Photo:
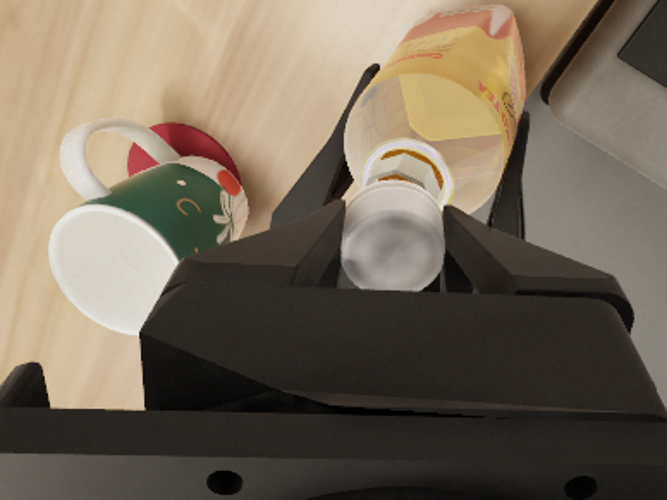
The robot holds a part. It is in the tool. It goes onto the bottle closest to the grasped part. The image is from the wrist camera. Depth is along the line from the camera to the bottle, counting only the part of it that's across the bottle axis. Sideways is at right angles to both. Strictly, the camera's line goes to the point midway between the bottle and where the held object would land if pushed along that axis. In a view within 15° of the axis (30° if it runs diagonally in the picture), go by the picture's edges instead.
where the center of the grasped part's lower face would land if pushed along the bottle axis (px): (402, 205)
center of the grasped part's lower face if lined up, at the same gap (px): (385, 223)
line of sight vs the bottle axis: 32 degrees
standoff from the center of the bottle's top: 12.2 mm
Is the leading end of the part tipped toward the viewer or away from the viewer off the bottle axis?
away
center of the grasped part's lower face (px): (392, 225)
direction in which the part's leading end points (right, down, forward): [-0.06, -0.36, 0.93]
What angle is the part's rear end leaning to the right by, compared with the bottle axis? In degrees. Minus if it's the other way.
+13
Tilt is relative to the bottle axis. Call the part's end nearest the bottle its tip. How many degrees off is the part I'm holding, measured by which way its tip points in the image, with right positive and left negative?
-13°
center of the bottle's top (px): (395, 204)
